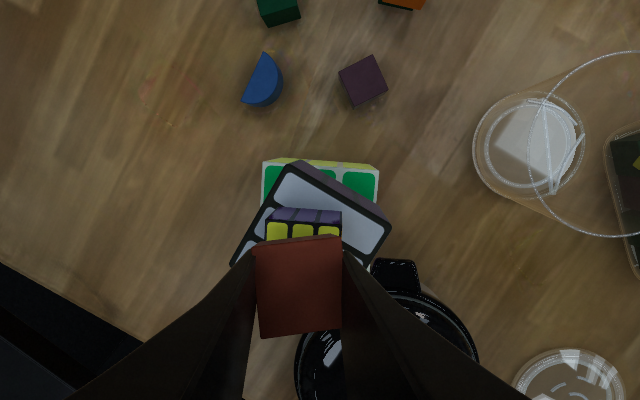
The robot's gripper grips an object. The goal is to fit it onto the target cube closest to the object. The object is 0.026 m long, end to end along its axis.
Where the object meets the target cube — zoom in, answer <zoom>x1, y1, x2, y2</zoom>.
<zoom>190, 180, 380, 370</zoom>
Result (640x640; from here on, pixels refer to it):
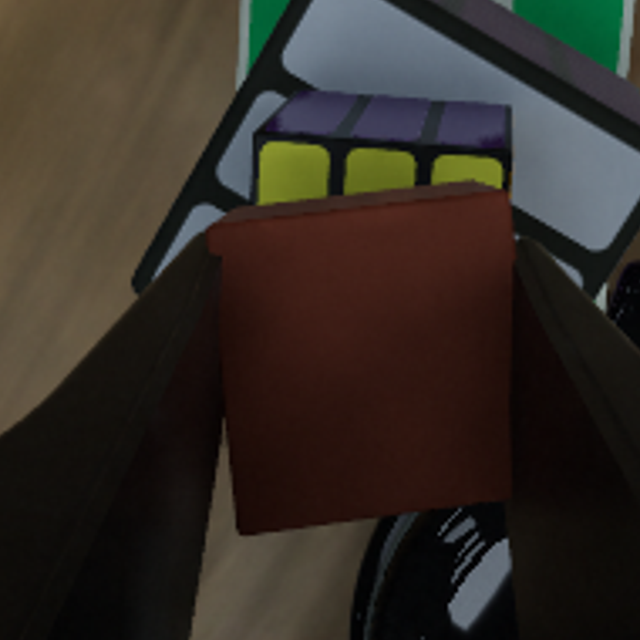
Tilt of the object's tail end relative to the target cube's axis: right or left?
Right
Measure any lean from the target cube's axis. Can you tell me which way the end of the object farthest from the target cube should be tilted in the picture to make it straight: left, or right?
Left
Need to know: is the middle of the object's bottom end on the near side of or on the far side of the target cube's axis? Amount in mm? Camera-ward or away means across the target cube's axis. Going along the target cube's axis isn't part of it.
Far side, 2 mm
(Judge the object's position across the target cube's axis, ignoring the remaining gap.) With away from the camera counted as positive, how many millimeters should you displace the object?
-2 mm
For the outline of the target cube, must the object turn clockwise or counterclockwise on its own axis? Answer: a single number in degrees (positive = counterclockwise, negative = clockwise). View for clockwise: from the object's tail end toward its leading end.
-10
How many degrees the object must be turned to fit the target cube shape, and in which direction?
10° clockwise
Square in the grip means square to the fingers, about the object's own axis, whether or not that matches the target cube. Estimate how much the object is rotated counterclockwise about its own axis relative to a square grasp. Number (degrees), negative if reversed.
8
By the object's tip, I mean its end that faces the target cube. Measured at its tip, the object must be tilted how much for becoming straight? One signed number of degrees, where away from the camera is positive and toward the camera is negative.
-14°
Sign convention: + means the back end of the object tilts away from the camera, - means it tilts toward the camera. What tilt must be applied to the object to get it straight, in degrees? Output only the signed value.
+14
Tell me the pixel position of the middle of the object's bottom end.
(368, 316)
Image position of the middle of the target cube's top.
(374, 267)
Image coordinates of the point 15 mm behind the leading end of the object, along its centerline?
(372, 340)
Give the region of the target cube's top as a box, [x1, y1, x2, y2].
[241, 130, 514, 401]
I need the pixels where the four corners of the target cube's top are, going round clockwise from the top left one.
(251, 130), (514, 150), (495, 401), (241, 380)
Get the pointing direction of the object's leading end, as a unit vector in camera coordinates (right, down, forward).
[-0.08, 0.06, 1.00]
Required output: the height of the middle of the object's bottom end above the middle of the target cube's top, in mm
9 mm
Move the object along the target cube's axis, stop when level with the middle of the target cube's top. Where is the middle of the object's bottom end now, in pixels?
(377, 287)
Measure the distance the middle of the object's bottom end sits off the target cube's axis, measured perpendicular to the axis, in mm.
2 mm
